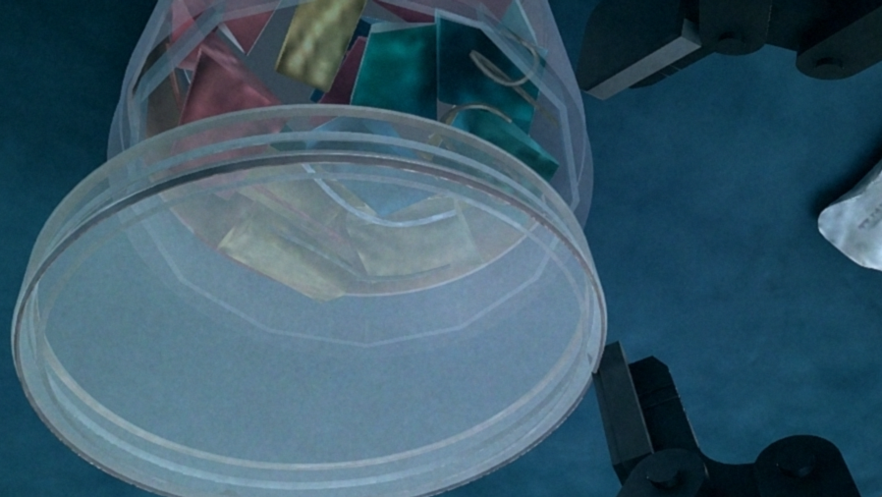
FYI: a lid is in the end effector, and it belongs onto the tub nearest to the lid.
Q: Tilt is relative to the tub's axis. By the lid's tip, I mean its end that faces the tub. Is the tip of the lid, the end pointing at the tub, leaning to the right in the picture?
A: No
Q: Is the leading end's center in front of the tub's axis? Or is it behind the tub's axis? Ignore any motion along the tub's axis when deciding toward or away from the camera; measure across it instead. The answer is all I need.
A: Behind
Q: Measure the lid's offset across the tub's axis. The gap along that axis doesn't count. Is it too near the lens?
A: No
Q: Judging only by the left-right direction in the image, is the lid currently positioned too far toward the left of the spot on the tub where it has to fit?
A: Yes
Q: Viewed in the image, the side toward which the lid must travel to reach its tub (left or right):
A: Right
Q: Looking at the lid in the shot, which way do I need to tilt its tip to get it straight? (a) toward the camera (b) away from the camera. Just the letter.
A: b
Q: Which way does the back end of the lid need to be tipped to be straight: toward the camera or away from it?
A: The back end needs to be tipped toward the camera.
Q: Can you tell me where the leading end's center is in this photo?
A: (329, 326)
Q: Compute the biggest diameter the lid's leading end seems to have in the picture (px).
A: 567 px
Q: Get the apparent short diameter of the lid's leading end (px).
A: 364 px
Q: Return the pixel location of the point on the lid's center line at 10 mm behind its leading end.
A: (330, 369)
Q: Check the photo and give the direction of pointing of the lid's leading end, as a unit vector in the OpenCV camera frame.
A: [-0.15, -0.74, 0.66]
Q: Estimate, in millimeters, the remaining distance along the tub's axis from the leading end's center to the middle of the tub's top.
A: 29.8 mm
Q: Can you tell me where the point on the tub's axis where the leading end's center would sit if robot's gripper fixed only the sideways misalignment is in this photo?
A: (356, 305)
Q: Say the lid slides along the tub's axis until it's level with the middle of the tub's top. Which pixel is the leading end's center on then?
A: (335, 221)
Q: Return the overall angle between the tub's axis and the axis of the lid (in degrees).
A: 5 deg
